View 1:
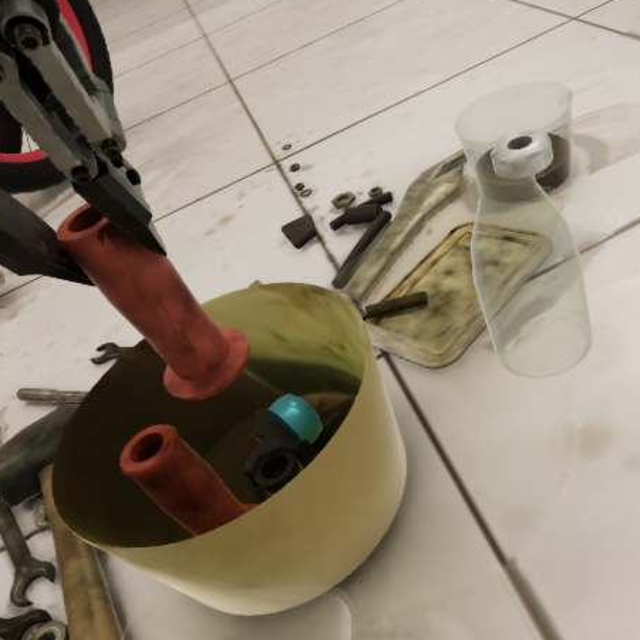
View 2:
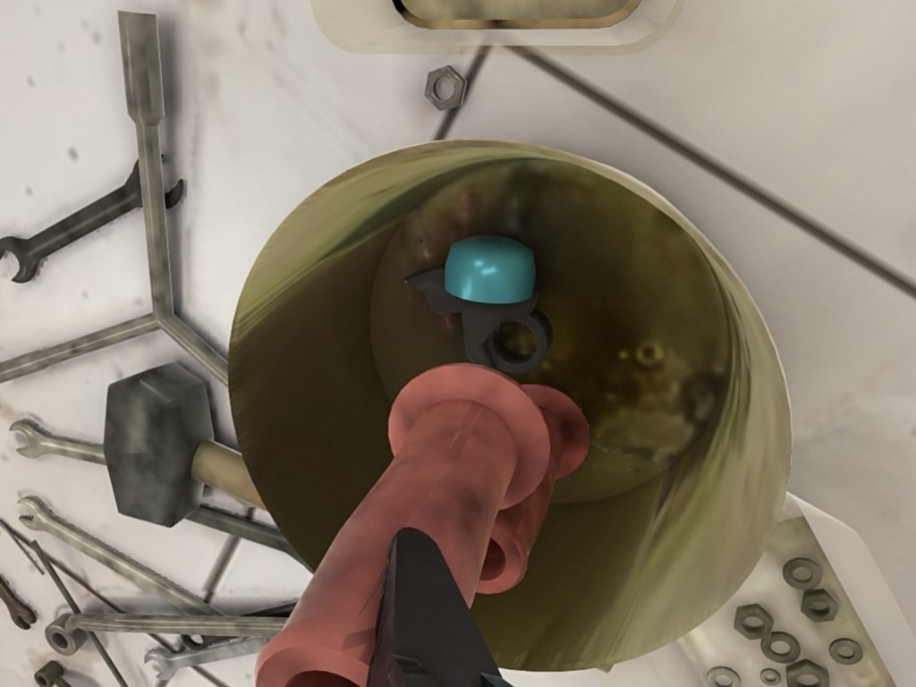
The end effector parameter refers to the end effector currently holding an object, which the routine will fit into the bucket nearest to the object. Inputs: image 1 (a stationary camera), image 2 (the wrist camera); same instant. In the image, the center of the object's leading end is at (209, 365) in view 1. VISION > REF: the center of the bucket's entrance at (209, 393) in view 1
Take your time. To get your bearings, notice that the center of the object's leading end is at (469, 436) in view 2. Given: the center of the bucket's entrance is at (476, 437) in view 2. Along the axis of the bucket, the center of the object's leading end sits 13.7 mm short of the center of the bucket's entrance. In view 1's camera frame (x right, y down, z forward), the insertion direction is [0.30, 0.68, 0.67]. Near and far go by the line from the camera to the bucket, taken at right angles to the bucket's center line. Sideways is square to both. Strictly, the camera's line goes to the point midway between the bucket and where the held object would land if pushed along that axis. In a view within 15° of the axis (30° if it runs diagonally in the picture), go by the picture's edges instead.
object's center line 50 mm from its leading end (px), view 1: (145, 288)
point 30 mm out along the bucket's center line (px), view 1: (175, 350)
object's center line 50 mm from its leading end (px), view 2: (408, 559)
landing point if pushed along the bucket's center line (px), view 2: (483, 414)
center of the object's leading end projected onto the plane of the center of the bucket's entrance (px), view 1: (223, 384)

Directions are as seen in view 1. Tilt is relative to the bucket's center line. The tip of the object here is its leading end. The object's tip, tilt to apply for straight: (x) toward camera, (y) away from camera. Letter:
x

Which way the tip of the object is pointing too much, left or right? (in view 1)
It points too much to the right.

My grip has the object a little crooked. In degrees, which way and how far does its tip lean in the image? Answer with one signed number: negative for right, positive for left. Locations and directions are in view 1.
-2°

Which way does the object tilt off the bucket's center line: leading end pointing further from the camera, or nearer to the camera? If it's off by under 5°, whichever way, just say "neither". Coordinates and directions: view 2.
neither
